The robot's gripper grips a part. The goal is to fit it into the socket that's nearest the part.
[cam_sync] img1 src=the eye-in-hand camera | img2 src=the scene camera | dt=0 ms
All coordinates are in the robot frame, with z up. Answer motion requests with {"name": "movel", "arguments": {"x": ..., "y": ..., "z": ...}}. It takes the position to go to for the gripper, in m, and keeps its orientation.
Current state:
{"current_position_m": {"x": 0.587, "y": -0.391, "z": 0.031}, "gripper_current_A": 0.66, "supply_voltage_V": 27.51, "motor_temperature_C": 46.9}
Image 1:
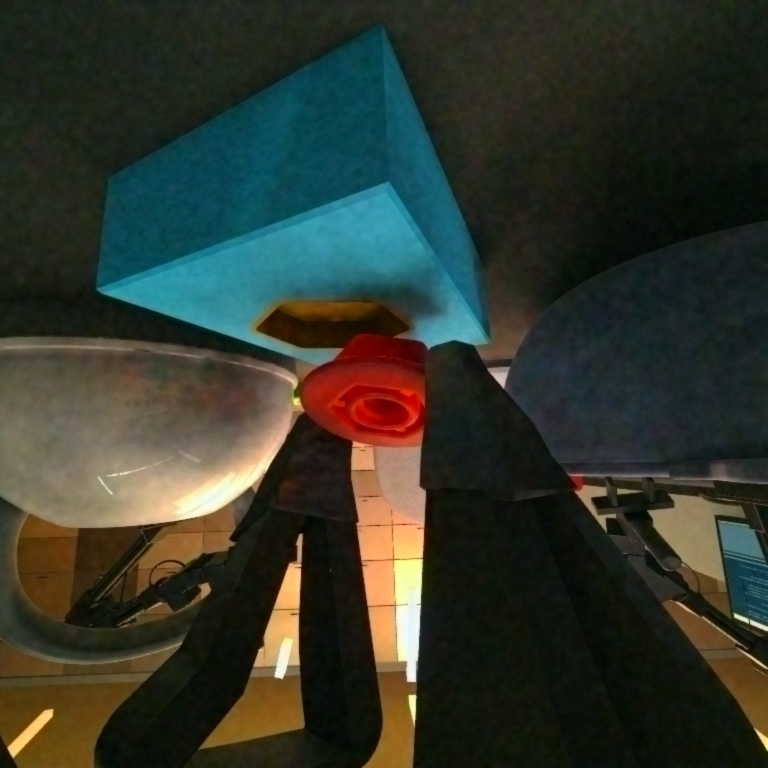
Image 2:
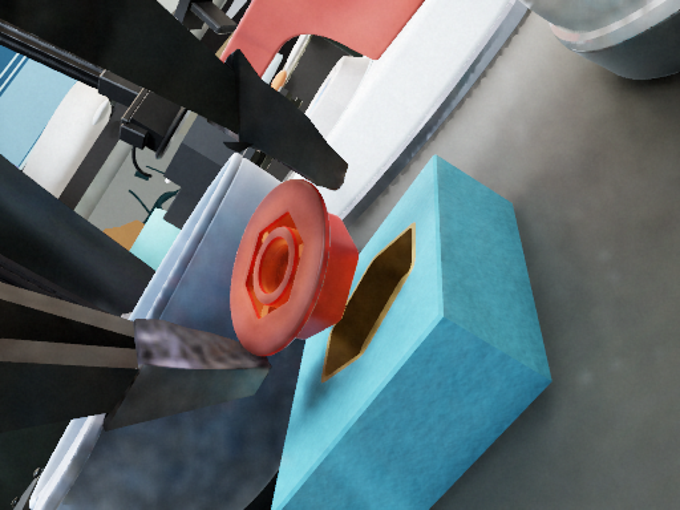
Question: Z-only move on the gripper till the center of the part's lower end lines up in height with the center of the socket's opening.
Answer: {"name": "movel", "arguments": {"x": 0.587, "y": -0.391, "z": 0.023}}
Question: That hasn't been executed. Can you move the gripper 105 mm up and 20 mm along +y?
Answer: {"name": "movel", "arguments": {"x": 0.587, "y": -0.371, "z": 0.136}}
